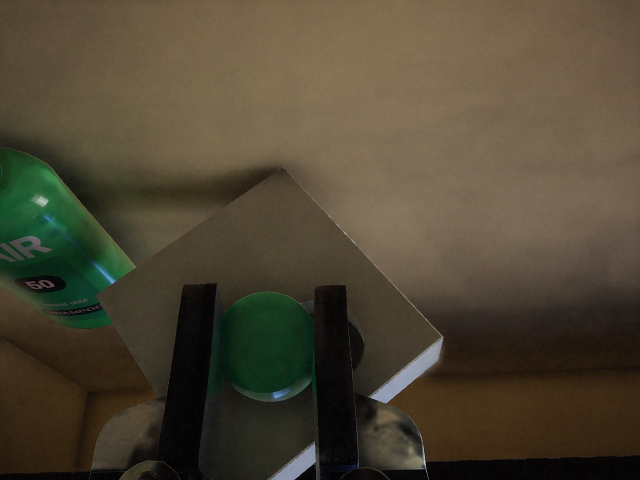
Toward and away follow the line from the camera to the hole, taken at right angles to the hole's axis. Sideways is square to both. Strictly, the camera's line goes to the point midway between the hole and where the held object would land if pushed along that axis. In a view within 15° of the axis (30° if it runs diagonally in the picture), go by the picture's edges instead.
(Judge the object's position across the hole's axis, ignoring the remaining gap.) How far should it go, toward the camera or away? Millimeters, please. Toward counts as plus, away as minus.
-1 mm
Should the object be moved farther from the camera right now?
Yes
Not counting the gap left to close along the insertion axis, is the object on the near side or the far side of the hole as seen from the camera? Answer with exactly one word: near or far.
near
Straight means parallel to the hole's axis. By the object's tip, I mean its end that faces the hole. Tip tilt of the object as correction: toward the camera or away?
As correction, the tip should be tilted 9° toward the camera.
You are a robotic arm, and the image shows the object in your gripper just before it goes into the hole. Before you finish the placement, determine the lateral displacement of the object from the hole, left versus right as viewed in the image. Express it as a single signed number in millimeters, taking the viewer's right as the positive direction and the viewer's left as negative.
-11 mm
